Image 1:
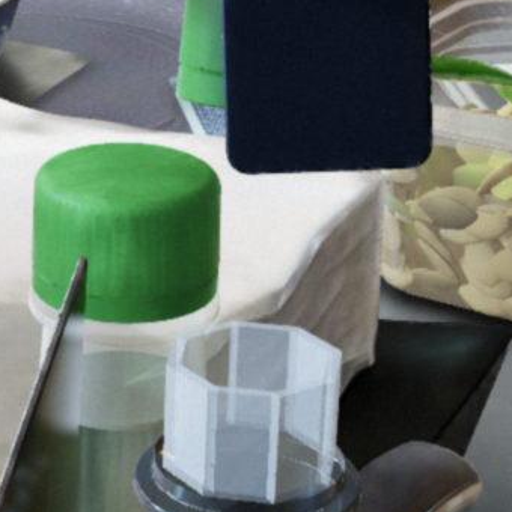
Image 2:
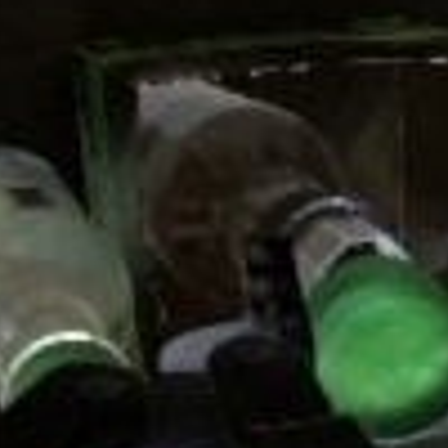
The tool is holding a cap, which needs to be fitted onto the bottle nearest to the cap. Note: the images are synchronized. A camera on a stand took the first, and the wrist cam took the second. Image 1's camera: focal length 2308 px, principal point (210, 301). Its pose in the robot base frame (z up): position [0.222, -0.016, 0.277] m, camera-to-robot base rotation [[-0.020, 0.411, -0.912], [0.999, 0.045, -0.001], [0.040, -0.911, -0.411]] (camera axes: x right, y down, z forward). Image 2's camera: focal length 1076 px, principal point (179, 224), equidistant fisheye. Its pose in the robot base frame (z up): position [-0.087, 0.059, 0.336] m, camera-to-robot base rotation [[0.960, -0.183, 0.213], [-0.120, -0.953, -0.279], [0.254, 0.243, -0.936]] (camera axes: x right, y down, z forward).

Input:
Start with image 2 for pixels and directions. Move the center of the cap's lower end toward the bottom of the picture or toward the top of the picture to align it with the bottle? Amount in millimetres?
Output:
1.3 mm down

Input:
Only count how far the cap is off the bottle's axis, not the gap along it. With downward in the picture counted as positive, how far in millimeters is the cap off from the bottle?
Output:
-1.3 mm

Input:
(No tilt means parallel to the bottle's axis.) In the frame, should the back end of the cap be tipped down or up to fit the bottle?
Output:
down

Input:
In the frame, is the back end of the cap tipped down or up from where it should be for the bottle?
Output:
up

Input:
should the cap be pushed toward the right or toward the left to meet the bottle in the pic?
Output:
toward the right

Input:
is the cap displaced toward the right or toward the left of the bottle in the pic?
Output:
toward the left

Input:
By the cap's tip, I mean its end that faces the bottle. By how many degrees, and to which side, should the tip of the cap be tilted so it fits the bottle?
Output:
15° to the left

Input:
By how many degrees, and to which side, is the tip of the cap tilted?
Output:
15° to the right

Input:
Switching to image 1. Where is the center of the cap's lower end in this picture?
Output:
(289, 108)

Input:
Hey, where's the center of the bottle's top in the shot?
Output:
(254, 357)

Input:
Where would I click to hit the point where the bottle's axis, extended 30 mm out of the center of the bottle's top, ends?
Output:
(267, 107)

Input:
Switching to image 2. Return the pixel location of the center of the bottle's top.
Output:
(364, 286)

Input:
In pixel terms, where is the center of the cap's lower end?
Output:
(374, 332)

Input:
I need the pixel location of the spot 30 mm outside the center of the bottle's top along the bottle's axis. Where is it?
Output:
(440, 341)

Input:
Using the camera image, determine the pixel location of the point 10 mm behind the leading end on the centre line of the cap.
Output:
(385, 353)

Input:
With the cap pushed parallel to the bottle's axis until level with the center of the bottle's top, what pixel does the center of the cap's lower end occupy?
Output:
(313, 283)

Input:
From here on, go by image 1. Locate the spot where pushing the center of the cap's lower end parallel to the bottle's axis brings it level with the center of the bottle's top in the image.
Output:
(276, 321)
